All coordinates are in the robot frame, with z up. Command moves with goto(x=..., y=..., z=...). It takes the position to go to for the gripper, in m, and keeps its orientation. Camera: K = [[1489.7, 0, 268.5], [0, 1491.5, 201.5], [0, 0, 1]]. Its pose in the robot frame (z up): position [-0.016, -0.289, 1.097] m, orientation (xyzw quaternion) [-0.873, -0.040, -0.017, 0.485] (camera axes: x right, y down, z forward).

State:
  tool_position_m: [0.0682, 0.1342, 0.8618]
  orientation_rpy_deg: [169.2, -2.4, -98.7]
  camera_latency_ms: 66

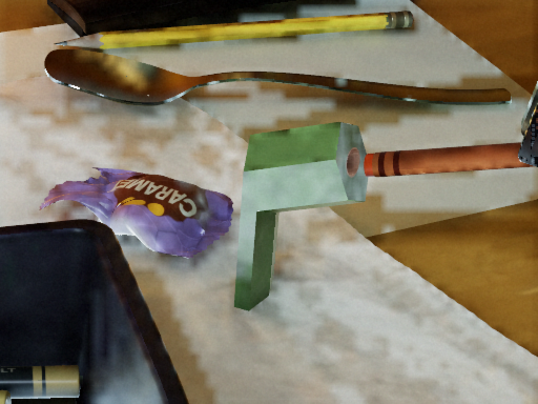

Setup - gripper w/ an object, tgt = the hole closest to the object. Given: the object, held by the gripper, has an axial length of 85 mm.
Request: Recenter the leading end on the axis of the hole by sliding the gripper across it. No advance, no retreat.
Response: goto(x=0.0677, y=0.1348, z=0.8633)
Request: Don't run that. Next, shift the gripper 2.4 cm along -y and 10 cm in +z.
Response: goto(x=0.0682, y=0.1102, z=0.9618)
